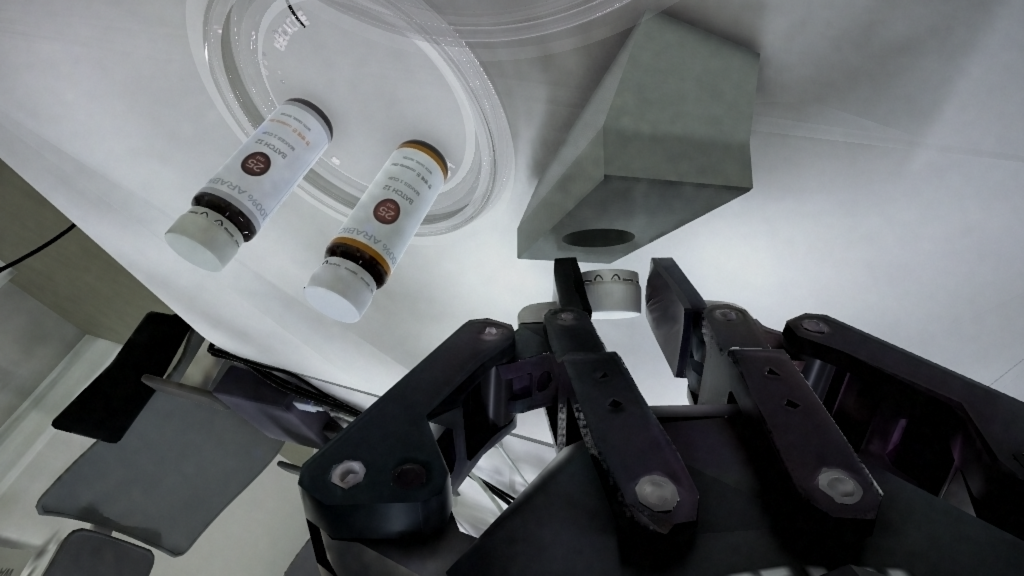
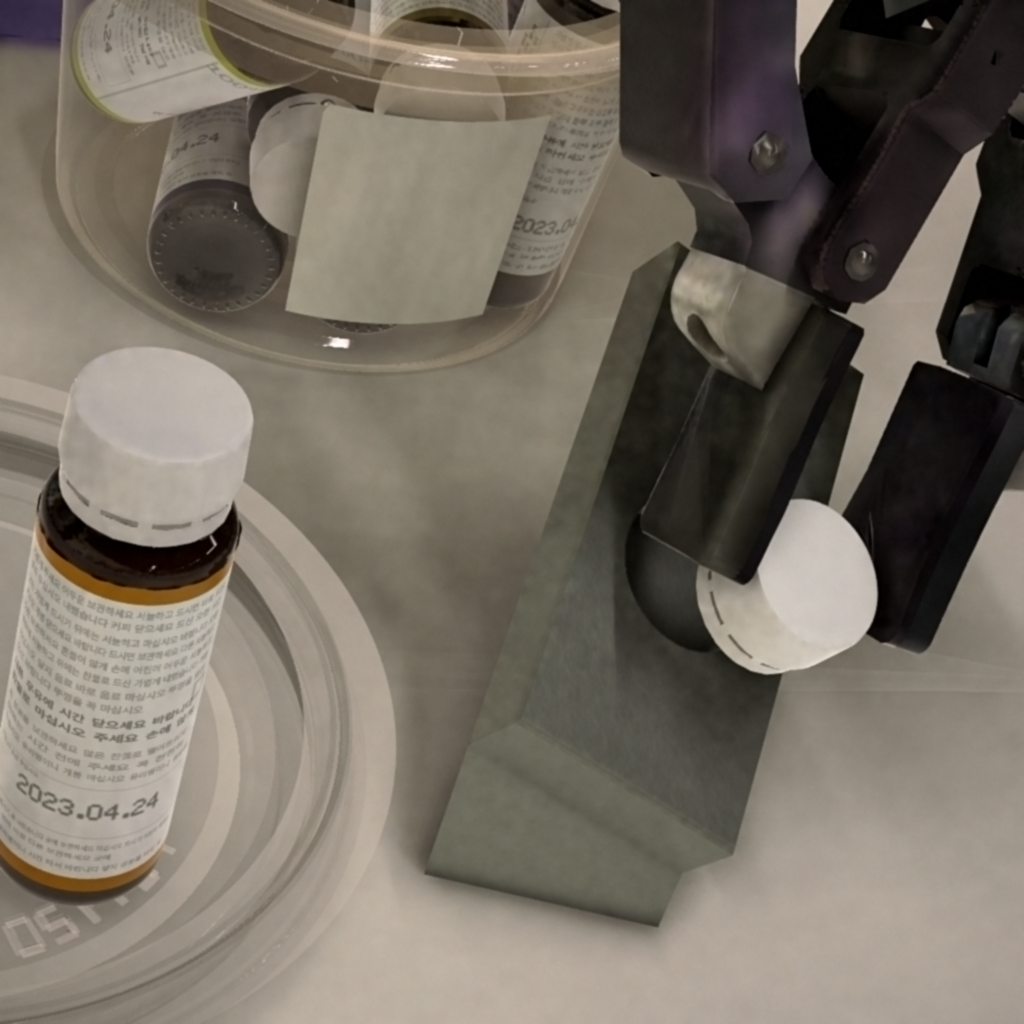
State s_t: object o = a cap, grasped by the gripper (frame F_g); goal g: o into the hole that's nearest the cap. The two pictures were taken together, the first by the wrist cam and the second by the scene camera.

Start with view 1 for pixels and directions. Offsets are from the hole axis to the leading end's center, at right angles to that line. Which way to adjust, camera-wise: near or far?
Near.
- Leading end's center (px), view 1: (606, 275)
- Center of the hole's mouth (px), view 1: (598, 238)
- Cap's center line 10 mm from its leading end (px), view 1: (607, 305)
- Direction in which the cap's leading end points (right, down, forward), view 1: [0.00, -0.99, 0.16]
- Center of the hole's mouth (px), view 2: (691, 572)
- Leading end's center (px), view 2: (755, 602)
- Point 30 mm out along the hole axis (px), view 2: (828, 504)
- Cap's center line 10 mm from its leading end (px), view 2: (802, 580)
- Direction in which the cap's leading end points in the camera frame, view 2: [-0.55, 0.31, 0.77]
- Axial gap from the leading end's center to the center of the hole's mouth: 11 mm
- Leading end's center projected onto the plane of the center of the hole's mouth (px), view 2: (708, 624)
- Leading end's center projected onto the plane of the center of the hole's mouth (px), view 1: (605, 243)
